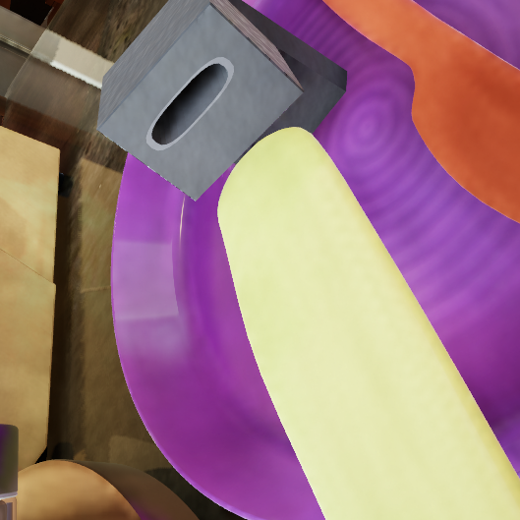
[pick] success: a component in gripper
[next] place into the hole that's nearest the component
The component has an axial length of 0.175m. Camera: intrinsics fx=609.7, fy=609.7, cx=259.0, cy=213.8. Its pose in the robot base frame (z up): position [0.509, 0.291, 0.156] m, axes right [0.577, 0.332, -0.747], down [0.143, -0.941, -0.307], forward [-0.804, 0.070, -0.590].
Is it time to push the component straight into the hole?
No. Swing the component's back end 3° to the left, pivoting on its leading end. Move the component 8.1 mm to the left and 2.0 mm away from the viewer. Then slide it straight in.
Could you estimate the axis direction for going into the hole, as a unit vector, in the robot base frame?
[-0.84, 0.50, -0.20]
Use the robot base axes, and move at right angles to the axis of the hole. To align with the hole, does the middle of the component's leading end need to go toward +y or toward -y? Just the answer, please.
-y
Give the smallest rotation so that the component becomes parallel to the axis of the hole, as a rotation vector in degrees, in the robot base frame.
[-1, -2, -2]
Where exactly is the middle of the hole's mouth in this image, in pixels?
(189, 105)
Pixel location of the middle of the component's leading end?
(251, 156)
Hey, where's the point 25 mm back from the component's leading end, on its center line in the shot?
(296, 245)
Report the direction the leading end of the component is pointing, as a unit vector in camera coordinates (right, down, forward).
[-0.23, -0.52, 0.83]
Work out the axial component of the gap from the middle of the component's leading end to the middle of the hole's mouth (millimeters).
31.5
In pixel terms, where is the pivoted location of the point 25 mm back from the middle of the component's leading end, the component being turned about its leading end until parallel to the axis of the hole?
(284, 248)
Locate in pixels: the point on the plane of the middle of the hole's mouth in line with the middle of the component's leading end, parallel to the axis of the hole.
(225, 85)
